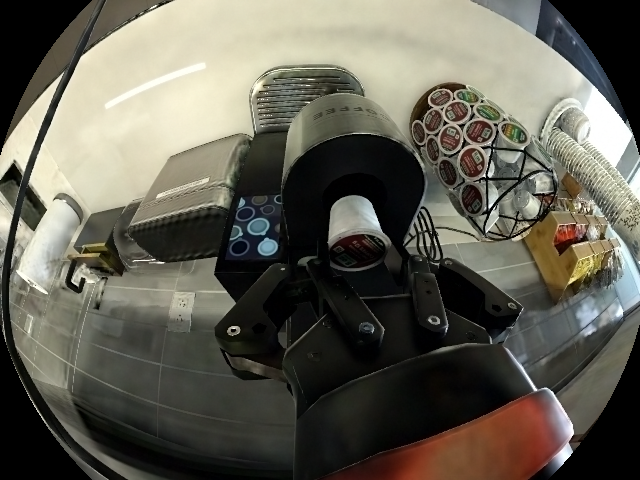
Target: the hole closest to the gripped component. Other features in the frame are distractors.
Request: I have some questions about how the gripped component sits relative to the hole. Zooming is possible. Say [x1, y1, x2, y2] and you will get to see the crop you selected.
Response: [270, 130, 420, 280]
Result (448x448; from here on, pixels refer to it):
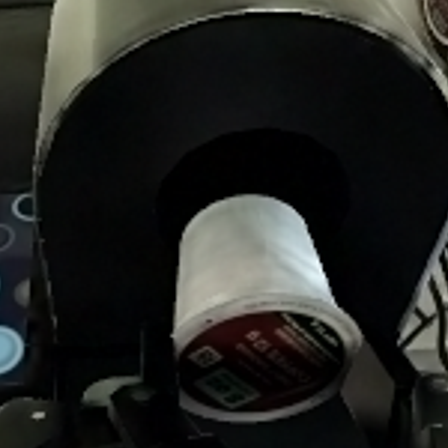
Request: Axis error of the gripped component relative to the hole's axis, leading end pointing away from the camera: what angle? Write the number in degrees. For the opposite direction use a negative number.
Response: +4
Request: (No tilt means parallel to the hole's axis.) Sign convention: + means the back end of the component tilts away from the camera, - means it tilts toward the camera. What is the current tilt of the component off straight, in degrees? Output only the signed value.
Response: -4
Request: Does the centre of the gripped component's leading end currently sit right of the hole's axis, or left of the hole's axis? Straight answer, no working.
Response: left
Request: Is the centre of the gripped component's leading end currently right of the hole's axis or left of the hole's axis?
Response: left
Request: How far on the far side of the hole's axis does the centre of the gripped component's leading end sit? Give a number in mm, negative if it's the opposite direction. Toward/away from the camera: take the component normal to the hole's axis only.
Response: +9
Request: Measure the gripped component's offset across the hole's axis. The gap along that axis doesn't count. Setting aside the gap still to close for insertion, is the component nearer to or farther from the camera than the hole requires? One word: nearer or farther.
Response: farther
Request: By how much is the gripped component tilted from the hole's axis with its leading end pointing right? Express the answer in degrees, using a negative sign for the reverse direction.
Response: +2
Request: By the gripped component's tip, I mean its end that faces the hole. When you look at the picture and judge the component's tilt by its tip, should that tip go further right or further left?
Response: The tip should go further left.
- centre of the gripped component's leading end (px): [243, 239]
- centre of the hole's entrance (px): [254, 208]
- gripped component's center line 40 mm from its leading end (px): [259, 350]
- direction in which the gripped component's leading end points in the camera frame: [0.00, -0.77, 0.64]
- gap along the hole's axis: 3 mm
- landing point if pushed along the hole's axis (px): [242, 233]
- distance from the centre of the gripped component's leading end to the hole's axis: 10 mm
